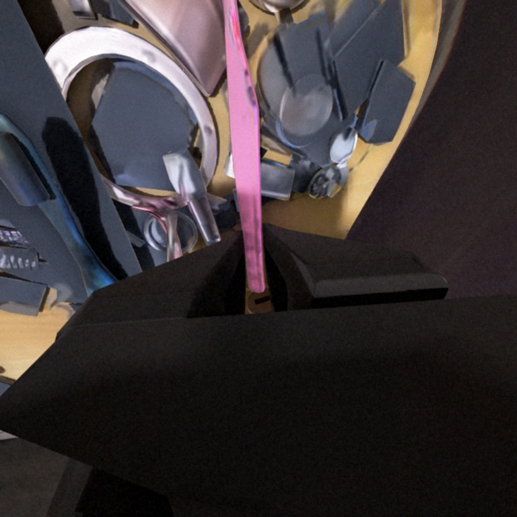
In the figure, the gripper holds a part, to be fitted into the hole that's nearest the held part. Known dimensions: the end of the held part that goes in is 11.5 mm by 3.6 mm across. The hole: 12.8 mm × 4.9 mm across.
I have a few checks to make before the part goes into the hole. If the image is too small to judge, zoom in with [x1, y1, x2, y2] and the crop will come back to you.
[200, 240, 300, 340]
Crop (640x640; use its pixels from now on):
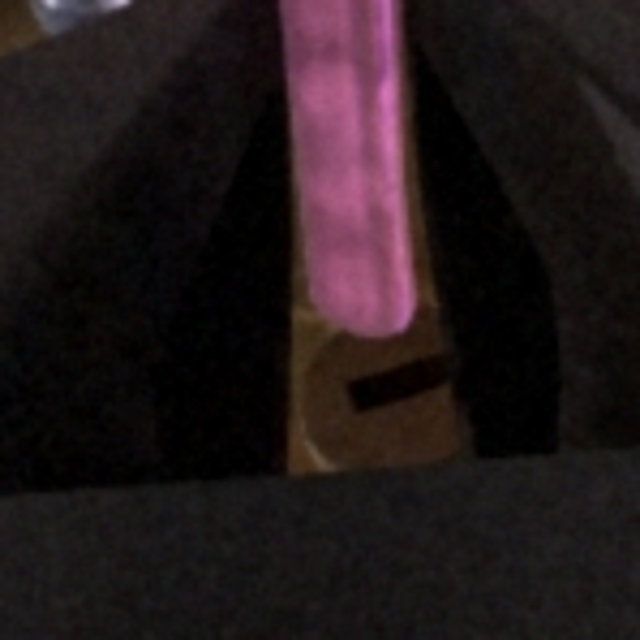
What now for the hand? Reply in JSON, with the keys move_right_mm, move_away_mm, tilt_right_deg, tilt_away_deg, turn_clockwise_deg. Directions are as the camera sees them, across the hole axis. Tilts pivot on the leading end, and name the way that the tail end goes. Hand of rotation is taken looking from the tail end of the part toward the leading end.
{"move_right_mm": 1.8, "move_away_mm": -0.3, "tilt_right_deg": -11, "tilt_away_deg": 4, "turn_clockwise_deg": -34}
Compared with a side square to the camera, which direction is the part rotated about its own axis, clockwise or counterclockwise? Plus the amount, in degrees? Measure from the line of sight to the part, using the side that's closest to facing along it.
clockwise, 26 degrees
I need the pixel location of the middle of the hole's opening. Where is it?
[399, 383]
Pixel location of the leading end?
[361, 328]
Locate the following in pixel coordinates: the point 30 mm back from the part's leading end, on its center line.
[344, 105]
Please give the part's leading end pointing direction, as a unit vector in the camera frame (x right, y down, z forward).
[0.04, 0.77, 0.63]
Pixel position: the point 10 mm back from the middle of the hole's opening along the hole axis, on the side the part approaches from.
[377, 323]
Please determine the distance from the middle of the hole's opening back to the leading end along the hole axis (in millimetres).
10 mm
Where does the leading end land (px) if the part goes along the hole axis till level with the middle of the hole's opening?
[383, 387]
